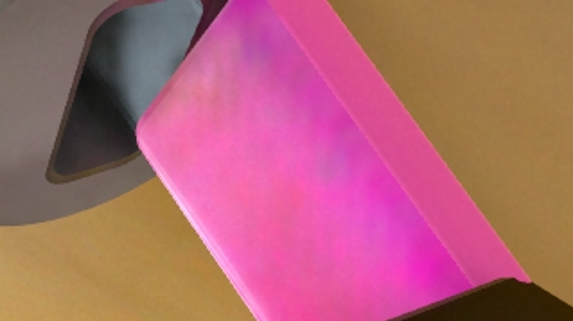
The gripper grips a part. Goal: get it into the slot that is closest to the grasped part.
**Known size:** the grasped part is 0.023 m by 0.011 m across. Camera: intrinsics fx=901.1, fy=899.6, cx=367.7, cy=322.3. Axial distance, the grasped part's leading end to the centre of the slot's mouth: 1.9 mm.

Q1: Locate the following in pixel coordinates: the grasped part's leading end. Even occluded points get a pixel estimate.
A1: (212, 52)
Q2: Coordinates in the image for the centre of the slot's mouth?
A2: (125, 92)
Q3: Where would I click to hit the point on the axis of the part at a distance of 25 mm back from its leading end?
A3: (359, 260)
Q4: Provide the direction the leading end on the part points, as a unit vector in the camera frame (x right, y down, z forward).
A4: [-0.57, -0.81, 0.11]
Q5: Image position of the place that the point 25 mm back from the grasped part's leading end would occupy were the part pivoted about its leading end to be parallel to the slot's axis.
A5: (364, 254)
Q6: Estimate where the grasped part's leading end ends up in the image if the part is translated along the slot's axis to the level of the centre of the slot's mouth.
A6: (201, 37)
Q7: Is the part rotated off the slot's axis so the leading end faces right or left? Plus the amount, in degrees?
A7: right, 1°
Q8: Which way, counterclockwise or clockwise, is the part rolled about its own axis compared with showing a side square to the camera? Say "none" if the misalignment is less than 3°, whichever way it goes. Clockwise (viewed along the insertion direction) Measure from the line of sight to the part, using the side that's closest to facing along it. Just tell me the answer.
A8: counterclockwise
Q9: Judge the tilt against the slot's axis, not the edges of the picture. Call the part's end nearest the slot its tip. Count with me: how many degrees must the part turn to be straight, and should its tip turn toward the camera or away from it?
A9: 2 degrees, away from the camera.
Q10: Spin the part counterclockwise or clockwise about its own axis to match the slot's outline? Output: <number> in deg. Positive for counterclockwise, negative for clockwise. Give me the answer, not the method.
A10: 15
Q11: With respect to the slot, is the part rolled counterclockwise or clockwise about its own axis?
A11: clockwise
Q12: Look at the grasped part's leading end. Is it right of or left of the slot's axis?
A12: right
